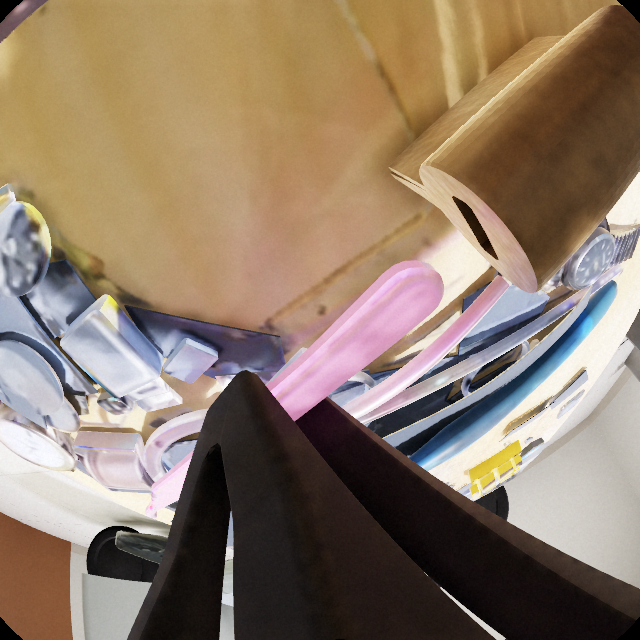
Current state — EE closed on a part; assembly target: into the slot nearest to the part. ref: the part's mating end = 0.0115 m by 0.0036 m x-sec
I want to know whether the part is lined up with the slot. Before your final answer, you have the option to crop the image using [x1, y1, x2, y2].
[240, 150, 520, 430]
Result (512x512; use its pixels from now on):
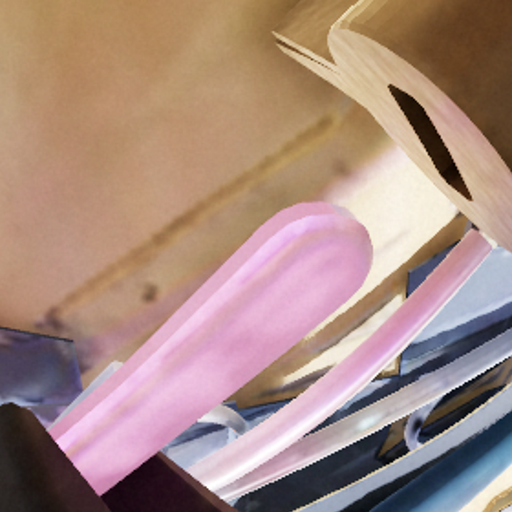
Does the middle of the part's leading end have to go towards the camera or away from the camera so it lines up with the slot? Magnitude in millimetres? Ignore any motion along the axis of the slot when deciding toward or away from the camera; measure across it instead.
towards, 2.9 mm
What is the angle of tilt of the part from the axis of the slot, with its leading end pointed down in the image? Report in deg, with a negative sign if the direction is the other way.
0.7
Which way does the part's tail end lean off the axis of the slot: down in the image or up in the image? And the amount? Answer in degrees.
up, 0.7°
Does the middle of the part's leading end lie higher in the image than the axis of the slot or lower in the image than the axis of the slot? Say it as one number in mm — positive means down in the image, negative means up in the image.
0.3
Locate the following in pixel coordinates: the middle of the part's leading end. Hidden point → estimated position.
(361, 221)
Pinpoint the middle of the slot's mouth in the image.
(434, 146)
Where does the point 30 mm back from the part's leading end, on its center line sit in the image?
(113, 436)
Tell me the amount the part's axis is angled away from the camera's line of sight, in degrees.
88.2°
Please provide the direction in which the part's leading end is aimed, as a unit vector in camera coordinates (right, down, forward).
[0.68, -0.64, -0.36]
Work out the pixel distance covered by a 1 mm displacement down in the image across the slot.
13.4
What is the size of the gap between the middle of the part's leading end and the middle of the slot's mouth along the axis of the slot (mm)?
8.1 mm
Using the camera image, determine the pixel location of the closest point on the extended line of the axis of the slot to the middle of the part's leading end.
(360, 217)
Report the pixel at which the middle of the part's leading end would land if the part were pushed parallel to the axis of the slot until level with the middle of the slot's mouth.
(431, 155)
